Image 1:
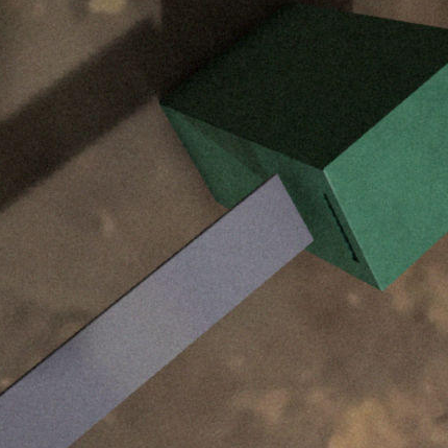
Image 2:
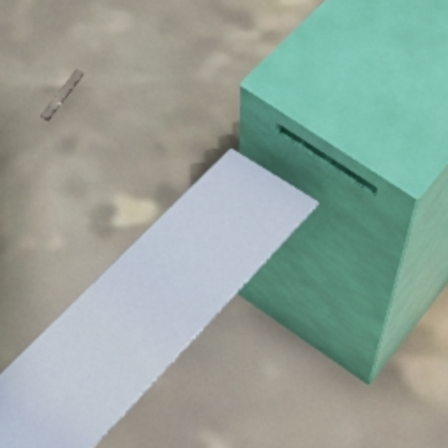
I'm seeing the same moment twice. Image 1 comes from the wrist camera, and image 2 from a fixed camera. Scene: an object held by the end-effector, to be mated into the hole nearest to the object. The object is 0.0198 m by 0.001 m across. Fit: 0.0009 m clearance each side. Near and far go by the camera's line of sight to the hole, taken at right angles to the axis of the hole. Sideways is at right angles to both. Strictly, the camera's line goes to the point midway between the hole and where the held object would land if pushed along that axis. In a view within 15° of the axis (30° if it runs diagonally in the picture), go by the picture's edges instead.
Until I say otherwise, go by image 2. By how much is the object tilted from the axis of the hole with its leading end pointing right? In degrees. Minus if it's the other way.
1
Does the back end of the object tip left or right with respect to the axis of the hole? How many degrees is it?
Left, 1°
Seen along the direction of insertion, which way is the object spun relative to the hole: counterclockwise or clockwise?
It's spun counterclockwise.
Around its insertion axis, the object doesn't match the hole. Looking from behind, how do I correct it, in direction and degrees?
Clockwise by 5°
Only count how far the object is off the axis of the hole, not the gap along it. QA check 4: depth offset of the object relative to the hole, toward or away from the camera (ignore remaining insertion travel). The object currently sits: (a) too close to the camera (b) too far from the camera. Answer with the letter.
b
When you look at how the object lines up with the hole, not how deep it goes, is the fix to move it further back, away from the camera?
No
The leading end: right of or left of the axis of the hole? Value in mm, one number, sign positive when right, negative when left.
-4.5
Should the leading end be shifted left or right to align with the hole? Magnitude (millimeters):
Right, 4.5 mm
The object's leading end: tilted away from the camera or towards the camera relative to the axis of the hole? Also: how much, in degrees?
Towards, 1°
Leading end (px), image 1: (294, 207)
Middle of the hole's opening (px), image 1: (339, 227)
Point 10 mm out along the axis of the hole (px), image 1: (307, 255)
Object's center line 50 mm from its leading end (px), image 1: (122, 348)
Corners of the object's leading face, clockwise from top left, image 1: (275, 173), (277, 173), (313, 240), (311, 239)
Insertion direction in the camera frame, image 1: [0.74, -0.63, 0.24]
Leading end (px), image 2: (274, 176)
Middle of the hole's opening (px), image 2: (325, 159)
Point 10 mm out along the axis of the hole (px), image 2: (290, 197)
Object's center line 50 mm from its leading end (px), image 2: (72, 382)
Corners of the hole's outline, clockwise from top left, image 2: (275, 121), (377, 187), (375, 197), (275, 131)
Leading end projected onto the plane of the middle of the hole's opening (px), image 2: (289, 160)
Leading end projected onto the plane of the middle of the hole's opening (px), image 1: (309, 195)
